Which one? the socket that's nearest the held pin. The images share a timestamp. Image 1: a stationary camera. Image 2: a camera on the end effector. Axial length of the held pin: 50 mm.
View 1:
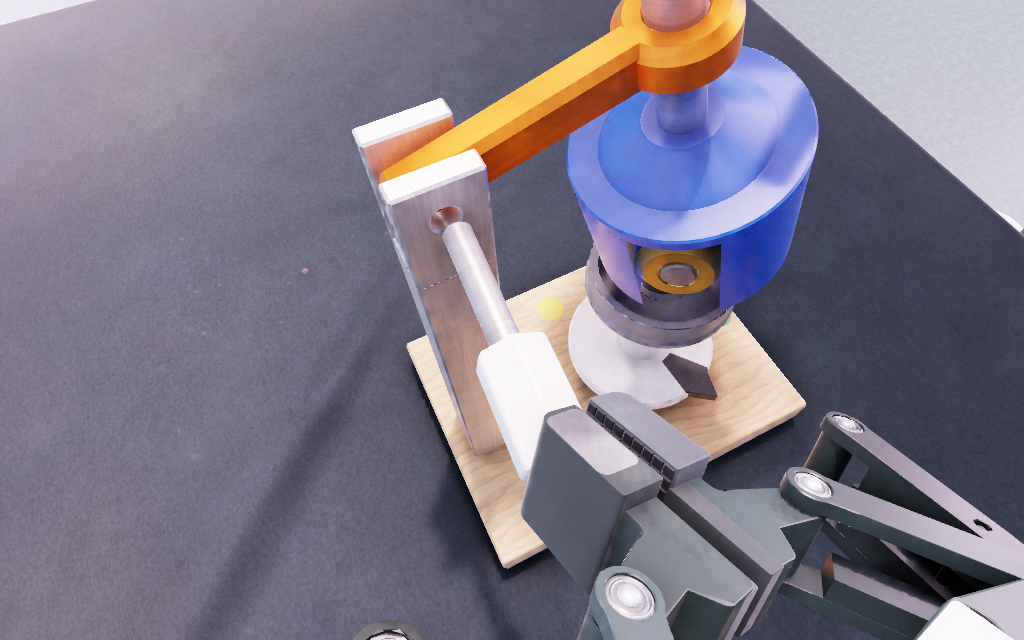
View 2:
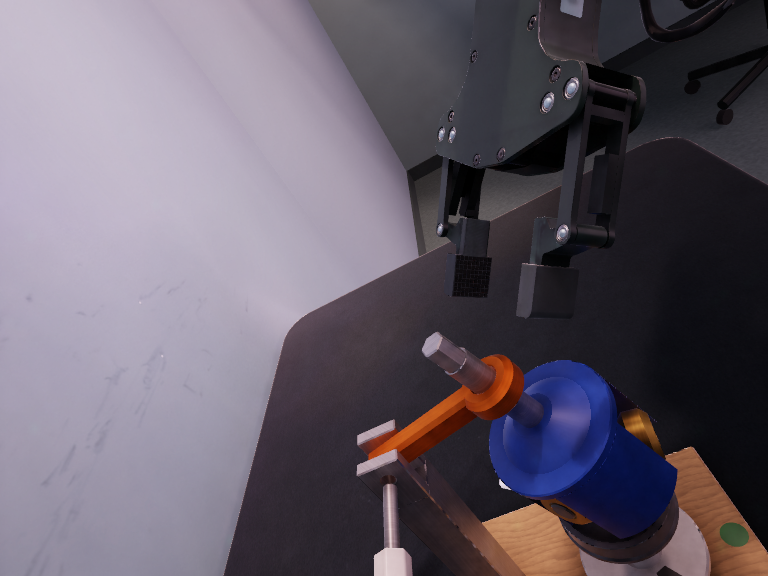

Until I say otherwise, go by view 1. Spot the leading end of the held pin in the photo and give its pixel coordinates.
[455, 228]
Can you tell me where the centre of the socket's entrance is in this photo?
[445, 219]
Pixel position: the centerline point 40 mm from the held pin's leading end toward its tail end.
[535, 409]
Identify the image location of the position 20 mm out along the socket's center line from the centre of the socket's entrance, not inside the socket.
[486, 294]
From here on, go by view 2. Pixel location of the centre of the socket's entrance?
[388, 480]
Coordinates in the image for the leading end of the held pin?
[389, 486]
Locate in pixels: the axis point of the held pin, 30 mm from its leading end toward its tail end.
[392, 560]
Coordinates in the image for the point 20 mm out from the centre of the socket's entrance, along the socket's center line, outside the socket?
[390, 524]
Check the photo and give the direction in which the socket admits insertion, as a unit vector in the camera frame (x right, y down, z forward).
[-0.03, -0.54, 0.84]
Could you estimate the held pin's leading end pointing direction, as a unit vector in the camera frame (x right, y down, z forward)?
[-0.03, -0.61, 0.79]
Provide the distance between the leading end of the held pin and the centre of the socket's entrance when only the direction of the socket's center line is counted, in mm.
3 mm
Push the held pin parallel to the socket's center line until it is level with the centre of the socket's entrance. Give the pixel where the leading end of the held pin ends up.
[389, 479]
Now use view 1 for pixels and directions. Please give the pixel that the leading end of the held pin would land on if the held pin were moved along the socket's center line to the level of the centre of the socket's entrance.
[449, 217]
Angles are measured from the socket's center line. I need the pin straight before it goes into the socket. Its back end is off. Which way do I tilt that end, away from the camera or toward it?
Toward the camera.
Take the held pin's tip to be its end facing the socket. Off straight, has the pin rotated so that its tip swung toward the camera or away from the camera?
Toward the camera
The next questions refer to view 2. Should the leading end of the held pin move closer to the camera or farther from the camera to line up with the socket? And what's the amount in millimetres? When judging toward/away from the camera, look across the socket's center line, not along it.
farther, 1 mm
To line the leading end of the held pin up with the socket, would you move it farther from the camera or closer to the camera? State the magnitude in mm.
farther, 1 mm
